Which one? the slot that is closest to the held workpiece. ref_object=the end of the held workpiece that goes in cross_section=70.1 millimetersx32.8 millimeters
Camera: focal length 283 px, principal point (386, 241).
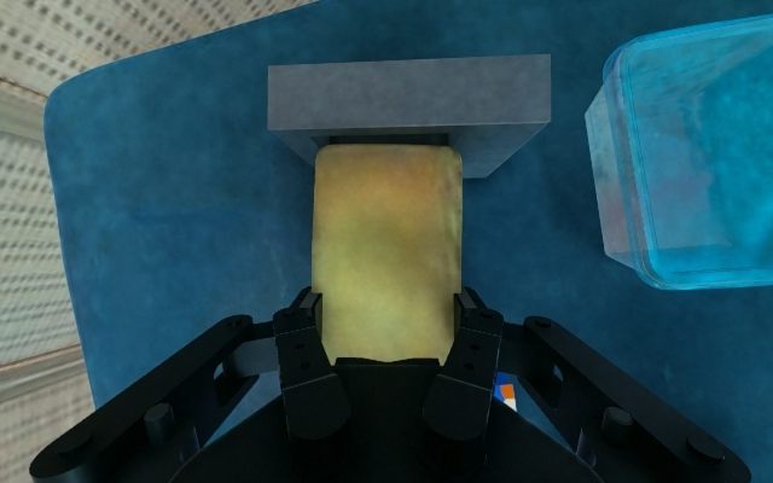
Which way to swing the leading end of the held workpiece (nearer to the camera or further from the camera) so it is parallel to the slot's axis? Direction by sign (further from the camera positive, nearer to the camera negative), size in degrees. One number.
-3

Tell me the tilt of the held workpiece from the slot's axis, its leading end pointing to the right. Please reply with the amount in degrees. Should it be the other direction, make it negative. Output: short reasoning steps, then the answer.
Leading end at (387, 155)
50 mm back along its center line: (387, 250)
If it were straight, that would be at (387, 250)
The difference has a component of 0.2 px to the left
At about 1.92 px/mm, that's 0.2 / 1.92 = 0.1 mm
Its tail end leans asin(0.1 / 50) = 0° that way
Answer: 0

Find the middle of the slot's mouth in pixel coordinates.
(385, 147)

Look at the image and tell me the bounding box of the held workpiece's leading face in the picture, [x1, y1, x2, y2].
[323, 142, 449, 165]

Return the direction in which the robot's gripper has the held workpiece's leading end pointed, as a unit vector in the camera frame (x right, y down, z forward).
[0.01, -1.00, 0.07]

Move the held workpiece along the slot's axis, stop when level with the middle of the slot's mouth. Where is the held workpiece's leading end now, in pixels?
(387, 147)
